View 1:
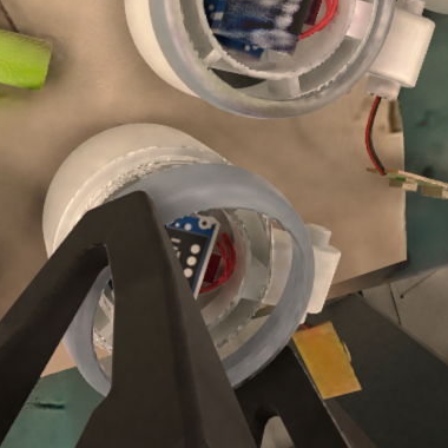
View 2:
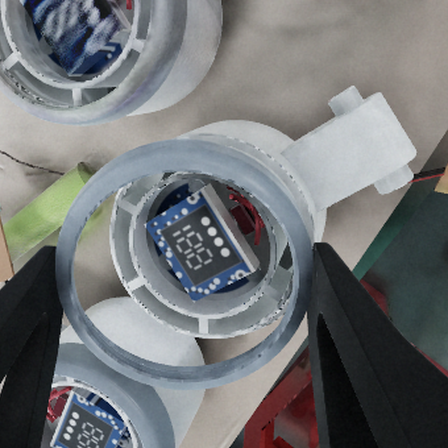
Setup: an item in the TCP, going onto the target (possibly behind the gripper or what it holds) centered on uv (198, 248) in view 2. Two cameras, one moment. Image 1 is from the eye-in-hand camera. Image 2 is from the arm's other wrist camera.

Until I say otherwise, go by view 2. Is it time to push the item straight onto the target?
No. Tilt the item's tail end 16.3° left, pivoting on its leading end. Then slide it straight on.

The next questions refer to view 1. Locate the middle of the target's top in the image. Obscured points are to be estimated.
(174, 267)

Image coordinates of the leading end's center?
(184, 282)

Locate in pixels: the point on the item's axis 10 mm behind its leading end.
(201, 307)

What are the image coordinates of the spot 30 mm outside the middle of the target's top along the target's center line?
(208, 316)

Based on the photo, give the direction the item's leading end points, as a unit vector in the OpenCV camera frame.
[-0.38, -0.42, 0.82]

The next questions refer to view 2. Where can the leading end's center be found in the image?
(183, 262)

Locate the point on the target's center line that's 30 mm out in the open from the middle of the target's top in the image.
(156, 293)

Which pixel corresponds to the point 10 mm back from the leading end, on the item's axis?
(182, 279)

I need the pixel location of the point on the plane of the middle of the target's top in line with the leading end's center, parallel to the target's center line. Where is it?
(196, 248)

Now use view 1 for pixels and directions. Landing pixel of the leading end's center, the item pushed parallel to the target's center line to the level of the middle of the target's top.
(173, 266)

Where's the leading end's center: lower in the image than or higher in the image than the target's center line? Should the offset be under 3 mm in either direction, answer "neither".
neither

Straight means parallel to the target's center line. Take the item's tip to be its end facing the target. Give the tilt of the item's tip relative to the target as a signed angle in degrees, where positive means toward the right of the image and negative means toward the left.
-9.0°

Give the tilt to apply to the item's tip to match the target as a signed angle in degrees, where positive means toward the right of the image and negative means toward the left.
+9.0°
